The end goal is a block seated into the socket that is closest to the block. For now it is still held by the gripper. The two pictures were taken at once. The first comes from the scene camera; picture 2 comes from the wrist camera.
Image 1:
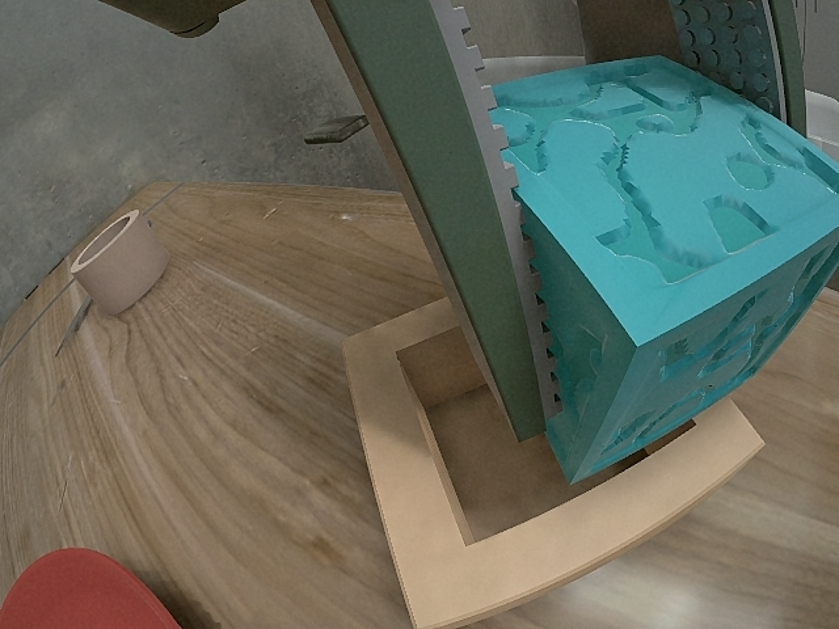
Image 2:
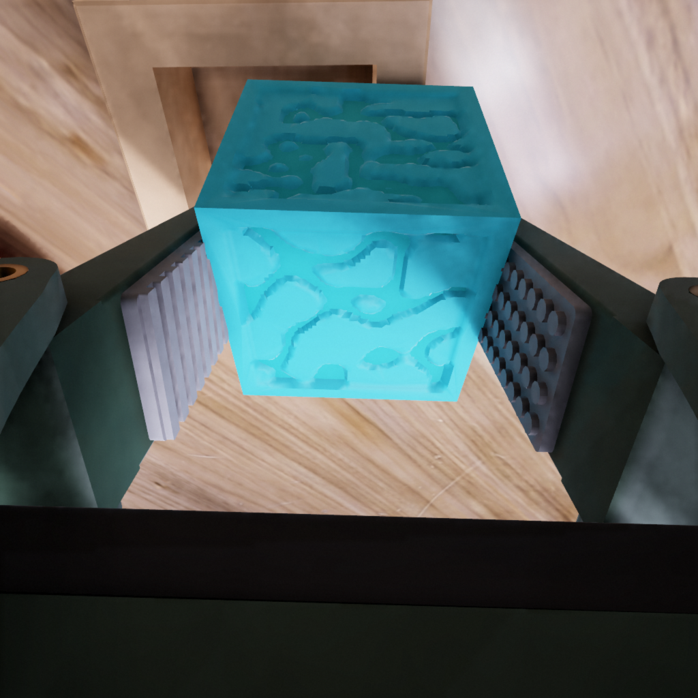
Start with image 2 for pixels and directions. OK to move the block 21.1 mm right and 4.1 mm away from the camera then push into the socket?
Not yet. That move goes the wrong way. Swing the block's rear end 8 degrees toward the camera, pivoting on its leading end. Twist it 2 degrees counterclockwise, as seen from its rear end. Move the block 21.1 mm left and 4.1 mm away from the camera. Then guide it straight in.
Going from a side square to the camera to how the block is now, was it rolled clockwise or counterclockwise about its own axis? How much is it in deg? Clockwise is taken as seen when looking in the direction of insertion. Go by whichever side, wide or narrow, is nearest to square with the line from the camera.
Clockwise, 1 degree
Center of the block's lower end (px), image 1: [617, 333]
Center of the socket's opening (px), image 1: [534, 387]
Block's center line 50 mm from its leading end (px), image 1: [662, 126]
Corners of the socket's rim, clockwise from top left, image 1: [395, 351], [572, 277], [696, 424], [465, 546]
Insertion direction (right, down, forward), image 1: [0.26, 0.68, 0.69]
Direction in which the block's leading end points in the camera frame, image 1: [0.24, 0.58, 0.78]
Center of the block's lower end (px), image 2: [356, 185]
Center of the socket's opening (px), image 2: [277, 177]
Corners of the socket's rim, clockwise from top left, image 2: [152, 67], [376, 64], [372, 260], [202, 261]
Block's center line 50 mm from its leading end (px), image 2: [353, 325]
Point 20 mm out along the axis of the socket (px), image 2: [267, 210]
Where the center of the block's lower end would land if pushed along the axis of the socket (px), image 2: [356, 177]
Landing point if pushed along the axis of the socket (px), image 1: [614, 349]
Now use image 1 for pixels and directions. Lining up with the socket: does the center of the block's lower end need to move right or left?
Left
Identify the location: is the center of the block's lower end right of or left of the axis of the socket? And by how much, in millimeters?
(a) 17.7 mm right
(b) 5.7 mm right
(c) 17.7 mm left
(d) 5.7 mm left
a
